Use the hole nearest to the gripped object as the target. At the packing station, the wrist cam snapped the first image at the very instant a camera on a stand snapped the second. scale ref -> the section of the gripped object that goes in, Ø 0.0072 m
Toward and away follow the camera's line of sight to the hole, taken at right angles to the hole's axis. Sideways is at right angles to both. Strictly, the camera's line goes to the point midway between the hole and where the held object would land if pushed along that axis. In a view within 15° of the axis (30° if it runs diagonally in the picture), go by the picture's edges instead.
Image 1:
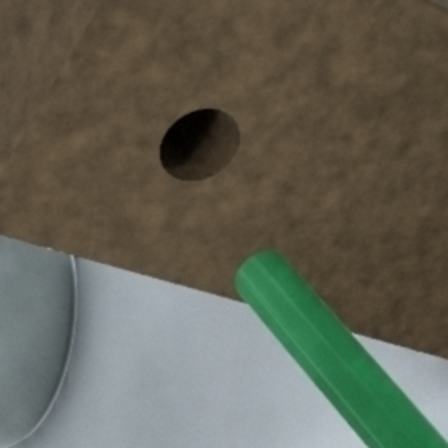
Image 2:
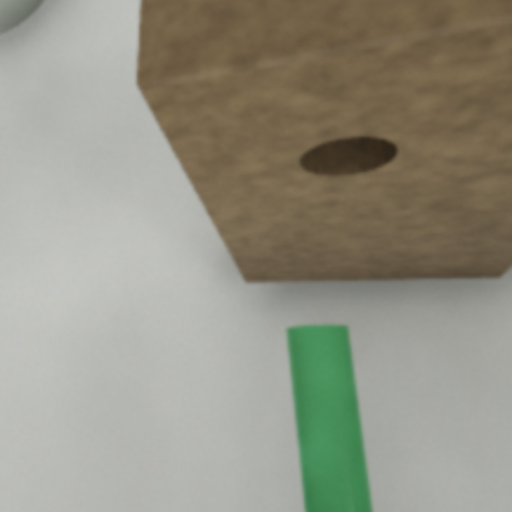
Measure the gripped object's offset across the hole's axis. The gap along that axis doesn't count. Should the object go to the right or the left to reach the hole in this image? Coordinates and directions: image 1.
The right
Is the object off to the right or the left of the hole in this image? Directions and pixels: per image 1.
The left
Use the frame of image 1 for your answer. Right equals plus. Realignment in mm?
2.9 mm
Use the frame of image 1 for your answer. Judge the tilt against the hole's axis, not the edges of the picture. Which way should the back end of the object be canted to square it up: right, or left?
It should be canted left.
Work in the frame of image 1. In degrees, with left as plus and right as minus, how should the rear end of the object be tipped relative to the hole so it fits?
+5°
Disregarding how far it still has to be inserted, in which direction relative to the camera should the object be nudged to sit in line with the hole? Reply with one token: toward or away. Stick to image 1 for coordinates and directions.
toward
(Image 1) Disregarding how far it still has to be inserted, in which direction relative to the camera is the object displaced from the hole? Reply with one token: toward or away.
away
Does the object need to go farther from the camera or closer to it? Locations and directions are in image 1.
Closer to the camera, by 4.3 mm.
